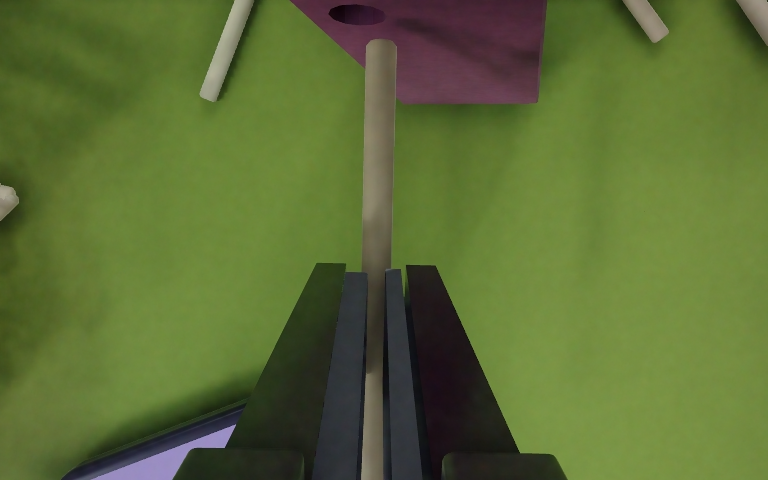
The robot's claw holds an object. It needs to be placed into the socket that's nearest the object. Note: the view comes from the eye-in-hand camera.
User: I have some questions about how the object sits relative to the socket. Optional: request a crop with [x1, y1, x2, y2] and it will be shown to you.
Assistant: [200, 0, 530, 330]
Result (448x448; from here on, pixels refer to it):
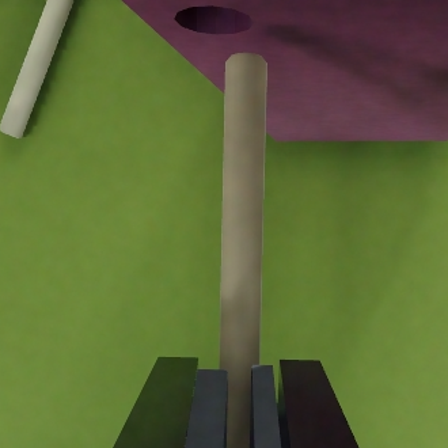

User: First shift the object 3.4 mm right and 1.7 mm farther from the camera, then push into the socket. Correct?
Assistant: Not yet. That move goes the wrong way. Move the object 3.4 mm left and 1.7 mm farther from the camera. Then slide it straight in.
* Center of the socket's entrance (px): [214, 21]
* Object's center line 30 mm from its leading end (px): [239, 356]
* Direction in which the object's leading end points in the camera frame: [0.02, -1.00, -0.06]
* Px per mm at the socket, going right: 9.8
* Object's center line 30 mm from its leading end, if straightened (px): [233, 356]
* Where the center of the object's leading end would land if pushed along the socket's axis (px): [248, 17]
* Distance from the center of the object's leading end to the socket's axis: 3.8 mm
